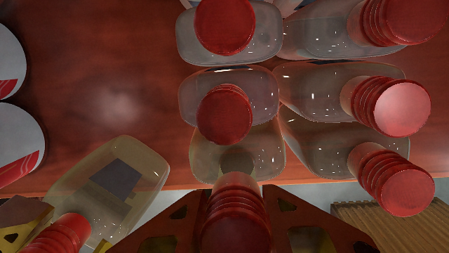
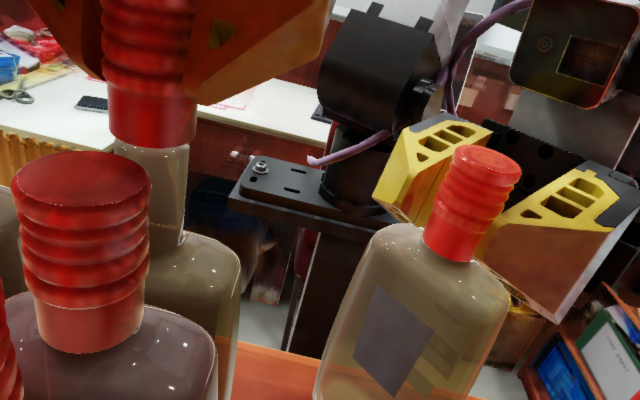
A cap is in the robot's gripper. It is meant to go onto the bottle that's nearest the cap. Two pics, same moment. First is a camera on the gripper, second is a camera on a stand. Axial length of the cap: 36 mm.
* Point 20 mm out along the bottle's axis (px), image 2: [155, 67]
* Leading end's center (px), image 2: [153, 131]
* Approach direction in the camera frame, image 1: [0.05, -0.24, 0.97]
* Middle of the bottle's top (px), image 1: [236, 190]

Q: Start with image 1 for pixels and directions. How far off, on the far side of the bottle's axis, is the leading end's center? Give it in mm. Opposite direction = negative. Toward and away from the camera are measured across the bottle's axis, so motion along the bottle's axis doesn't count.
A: -0.2

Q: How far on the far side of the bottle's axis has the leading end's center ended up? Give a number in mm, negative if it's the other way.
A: -0.2
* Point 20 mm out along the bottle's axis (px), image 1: [236, 214]
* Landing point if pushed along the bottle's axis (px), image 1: [236, 189]
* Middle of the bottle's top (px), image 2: [153, 143]

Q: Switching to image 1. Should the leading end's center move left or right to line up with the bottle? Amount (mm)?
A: 0.2 mm right
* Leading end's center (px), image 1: [236, 193]
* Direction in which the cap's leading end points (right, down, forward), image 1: [0.05, -0.20, 0.98]
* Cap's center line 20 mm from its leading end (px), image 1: [235, 218]
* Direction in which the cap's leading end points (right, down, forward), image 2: [-0.22, 0.83, 0.52]
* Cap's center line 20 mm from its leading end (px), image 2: [154, 53]

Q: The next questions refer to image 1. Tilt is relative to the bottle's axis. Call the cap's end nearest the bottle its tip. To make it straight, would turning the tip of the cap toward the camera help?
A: Yes

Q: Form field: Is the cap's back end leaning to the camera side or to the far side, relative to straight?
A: The back end leans 2.1° to the camera side.
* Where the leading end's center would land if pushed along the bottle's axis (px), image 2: [153, 144]
